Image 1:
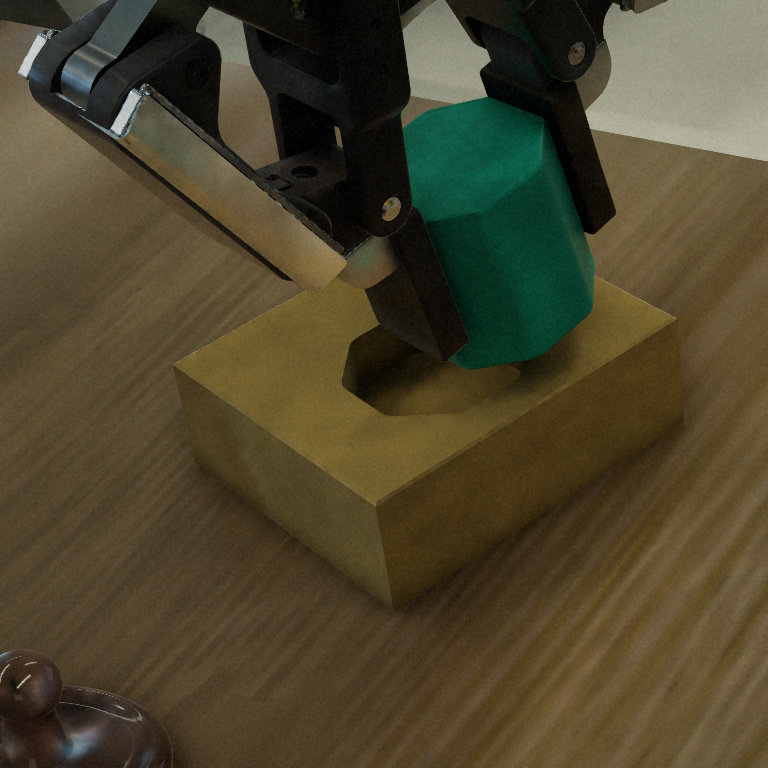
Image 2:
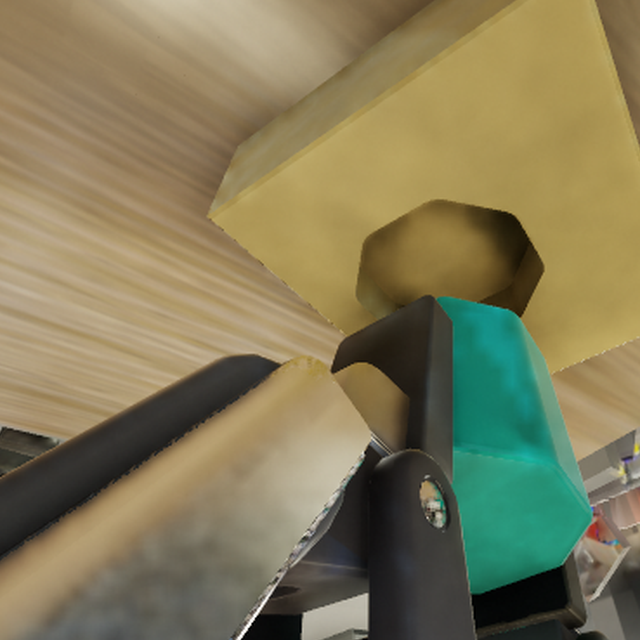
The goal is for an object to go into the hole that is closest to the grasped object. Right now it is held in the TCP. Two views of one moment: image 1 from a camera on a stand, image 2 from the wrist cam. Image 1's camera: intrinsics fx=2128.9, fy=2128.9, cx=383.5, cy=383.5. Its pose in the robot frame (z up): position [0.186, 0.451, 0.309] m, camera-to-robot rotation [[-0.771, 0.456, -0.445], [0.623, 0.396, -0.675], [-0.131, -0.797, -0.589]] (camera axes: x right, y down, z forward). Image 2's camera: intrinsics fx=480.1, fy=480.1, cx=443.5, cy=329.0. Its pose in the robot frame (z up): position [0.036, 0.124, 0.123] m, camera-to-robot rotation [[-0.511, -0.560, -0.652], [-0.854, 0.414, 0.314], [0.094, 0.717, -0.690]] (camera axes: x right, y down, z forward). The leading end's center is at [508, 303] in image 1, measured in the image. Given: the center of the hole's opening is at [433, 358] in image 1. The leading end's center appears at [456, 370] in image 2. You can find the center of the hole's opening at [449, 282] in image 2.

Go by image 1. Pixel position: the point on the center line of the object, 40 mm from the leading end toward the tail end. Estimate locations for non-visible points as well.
[453, 157]
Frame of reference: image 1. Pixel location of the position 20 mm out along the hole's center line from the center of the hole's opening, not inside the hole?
[422, 281]
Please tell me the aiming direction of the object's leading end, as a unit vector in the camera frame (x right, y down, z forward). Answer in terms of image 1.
[0.31, 0.70, 0.65]
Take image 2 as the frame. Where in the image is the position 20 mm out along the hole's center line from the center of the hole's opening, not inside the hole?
[460, 353]
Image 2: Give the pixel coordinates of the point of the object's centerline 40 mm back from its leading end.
[464, 534]
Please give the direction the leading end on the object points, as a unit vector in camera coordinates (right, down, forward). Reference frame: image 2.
[-0.01, -0.57, 0.82]
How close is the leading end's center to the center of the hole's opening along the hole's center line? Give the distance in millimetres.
10.0 mm
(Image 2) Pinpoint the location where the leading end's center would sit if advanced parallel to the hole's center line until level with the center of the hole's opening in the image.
[451, 337]
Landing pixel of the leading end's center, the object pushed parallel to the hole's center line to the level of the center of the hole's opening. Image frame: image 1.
[513, 342]
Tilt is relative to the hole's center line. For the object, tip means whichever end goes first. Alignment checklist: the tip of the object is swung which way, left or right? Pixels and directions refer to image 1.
right
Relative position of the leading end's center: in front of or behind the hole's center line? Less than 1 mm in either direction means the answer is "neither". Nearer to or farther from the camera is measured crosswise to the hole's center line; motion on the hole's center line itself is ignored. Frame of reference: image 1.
Behind
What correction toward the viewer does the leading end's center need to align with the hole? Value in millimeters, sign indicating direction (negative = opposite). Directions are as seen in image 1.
2.3
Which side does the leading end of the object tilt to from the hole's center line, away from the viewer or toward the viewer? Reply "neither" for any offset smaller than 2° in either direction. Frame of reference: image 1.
Away
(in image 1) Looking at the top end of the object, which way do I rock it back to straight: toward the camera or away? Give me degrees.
Away from the camera, 6°
